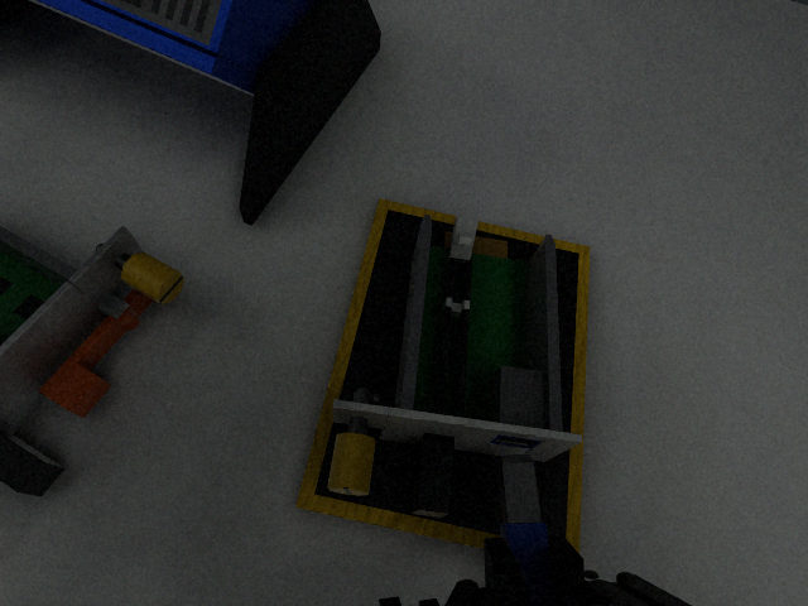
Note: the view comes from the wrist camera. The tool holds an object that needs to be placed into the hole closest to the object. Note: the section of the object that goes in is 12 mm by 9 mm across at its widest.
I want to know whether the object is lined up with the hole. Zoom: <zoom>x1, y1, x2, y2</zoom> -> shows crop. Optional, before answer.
<zoom>410, 390, 620, 600</zoom>
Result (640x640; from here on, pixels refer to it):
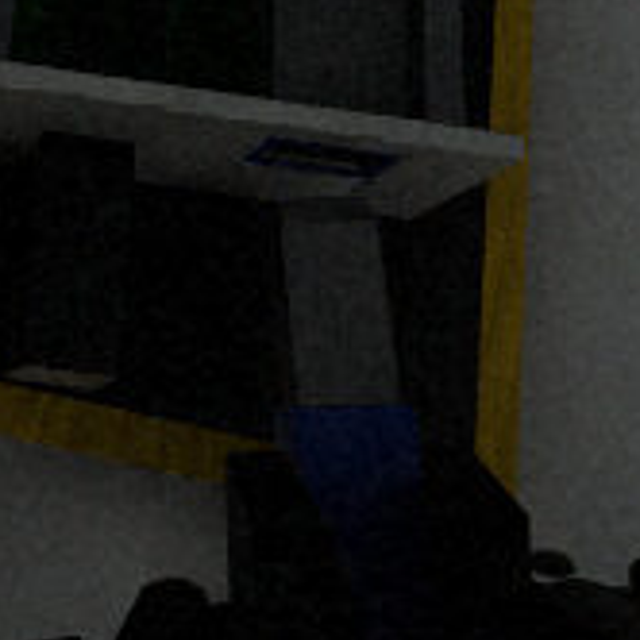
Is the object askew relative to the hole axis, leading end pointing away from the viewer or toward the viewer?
Toward
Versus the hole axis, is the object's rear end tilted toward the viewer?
No
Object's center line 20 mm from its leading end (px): (337, 378)
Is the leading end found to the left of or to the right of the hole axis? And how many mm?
1 mm left
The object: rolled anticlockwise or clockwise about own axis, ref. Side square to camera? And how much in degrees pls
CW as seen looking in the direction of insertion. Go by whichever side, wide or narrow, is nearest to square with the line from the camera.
13° clockwise
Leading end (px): (317, 201)
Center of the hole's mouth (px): (322, 159)
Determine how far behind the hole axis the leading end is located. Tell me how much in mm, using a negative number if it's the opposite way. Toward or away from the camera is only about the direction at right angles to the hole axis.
-3
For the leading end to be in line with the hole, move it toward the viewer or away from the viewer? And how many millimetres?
3 mm away
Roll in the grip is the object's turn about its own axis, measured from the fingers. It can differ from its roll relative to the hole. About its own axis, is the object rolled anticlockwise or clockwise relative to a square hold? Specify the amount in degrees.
0°
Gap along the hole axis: 6 mm
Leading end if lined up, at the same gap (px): (322, 208)
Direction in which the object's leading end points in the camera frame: [-0.03, -0.91, 0.42]
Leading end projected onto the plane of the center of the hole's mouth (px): (317, 152)
